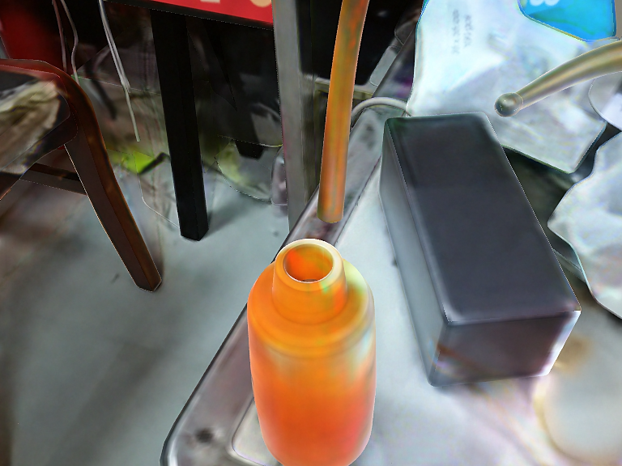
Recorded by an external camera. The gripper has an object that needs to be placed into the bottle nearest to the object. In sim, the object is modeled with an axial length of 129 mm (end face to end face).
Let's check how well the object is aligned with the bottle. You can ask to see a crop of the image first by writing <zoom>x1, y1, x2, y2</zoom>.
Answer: <zoom>230, 120, 490, 380</zoom>
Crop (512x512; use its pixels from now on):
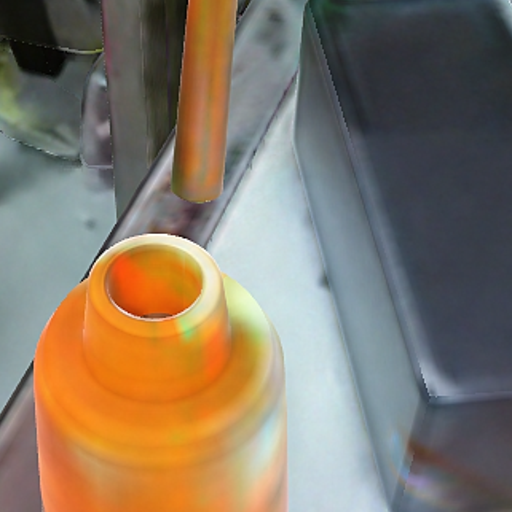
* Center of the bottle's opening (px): (154, 280)
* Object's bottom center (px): (194, 194)
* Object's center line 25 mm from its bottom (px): (225, 18)
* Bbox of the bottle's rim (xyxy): [107, 245, 202, 318]
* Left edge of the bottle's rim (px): (105, 282)
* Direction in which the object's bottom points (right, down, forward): [-0.13, 0.83, 0.54]
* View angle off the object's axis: 59 deg
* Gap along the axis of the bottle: 25.3 mm
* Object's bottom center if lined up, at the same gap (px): (149, 157)
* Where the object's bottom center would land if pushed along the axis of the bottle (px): (196, 317)
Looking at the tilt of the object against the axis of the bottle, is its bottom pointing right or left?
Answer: Left
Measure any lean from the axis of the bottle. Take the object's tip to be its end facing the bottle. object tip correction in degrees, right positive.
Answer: 9
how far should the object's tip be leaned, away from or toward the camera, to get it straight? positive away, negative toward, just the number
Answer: +13°
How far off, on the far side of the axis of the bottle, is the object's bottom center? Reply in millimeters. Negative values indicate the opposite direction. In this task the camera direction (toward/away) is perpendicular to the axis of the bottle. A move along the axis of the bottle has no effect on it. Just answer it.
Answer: -7.3
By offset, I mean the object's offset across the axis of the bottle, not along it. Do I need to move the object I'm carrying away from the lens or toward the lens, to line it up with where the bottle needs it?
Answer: I need to move it away from the lens.
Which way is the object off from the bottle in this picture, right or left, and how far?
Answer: Right, 5.9 mm
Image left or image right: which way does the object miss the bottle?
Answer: Image right
